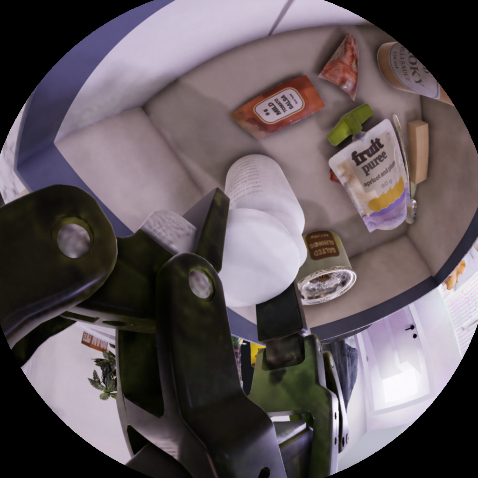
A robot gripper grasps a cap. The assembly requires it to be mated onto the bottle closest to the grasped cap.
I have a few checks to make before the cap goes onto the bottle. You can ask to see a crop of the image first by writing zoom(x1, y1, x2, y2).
zoom(130, 120, 360, 350)
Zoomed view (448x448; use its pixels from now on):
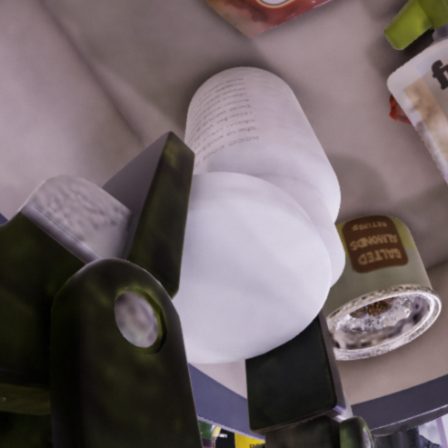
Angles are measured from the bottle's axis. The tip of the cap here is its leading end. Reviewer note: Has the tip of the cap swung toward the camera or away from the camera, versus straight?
The tip has swung 10° away from the camera.
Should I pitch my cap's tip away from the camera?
No.
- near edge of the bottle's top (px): [271, 220]
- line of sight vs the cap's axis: 42 degrees
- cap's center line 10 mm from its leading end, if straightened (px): [216, 303]
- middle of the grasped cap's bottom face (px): [215, 265]
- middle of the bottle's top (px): [272, 274]
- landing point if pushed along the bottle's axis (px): [215, 243]
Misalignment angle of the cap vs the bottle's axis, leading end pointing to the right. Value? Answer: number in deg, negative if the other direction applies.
-5
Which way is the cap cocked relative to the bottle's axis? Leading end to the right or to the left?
left
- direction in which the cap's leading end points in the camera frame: [-0.07, -0.58, 0.81]
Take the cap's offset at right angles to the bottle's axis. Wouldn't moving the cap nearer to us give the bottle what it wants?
No
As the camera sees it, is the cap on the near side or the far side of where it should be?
the near side
